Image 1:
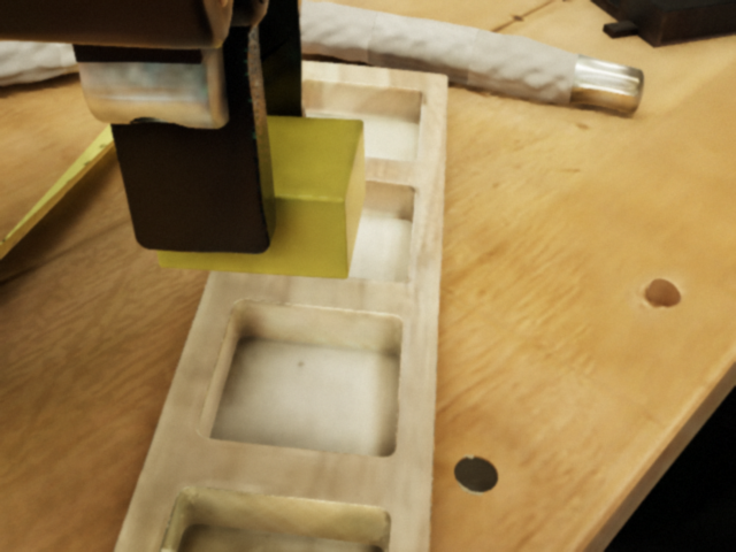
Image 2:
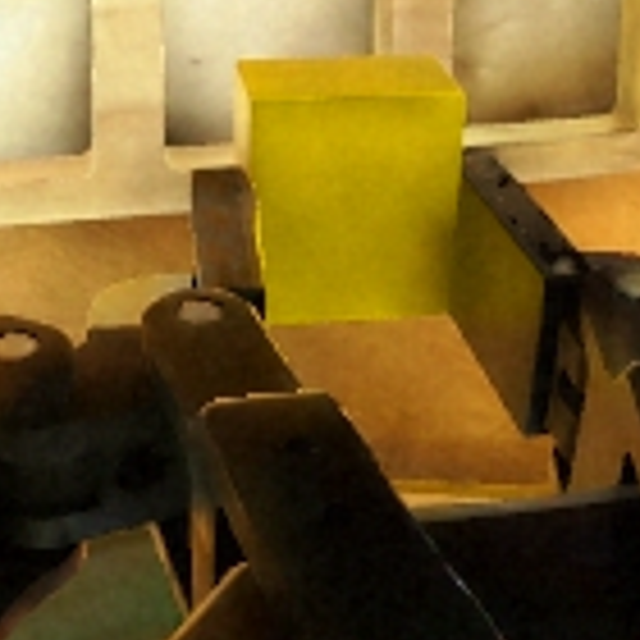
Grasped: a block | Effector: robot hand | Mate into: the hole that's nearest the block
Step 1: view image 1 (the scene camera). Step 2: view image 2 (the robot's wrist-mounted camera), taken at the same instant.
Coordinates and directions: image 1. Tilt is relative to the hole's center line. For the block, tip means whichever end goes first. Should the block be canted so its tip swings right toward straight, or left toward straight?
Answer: Left
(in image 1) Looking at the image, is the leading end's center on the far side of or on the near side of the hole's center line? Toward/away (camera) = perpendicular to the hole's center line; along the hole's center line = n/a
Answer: far side
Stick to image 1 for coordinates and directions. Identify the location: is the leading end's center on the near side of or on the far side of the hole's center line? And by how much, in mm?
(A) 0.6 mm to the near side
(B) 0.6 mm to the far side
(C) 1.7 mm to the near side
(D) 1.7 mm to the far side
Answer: D
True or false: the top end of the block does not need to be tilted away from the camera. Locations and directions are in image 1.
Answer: True
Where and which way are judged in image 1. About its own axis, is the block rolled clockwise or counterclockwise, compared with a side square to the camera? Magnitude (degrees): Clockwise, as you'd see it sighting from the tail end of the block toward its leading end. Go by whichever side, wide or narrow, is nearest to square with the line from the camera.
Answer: clockwise, 13°
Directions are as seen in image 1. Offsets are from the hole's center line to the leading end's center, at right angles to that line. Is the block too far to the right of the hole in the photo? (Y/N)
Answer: N
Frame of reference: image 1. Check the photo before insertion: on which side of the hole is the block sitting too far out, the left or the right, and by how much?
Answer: The left, 7.9 mm
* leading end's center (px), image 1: (268, 229)
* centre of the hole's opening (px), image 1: (308, 372)
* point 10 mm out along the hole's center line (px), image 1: (309, 338)
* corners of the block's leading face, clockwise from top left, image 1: (200, 184), (365, 193), (349, 281), (158, 269)
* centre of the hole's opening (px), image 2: (278, 53)
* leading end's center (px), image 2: (333, 165)
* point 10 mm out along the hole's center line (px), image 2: (292, 67)
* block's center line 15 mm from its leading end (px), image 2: (354, 208)
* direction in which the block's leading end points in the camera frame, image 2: [-0.04, -0.32, 0.95]
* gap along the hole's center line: 36.1 mm
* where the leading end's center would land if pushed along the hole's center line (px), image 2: (276, 100)
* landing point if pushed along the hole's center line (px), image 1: (269, 366)
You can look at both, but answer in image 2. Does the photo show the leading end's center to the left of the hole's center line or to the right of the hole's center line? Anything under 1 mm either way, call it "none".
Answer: none
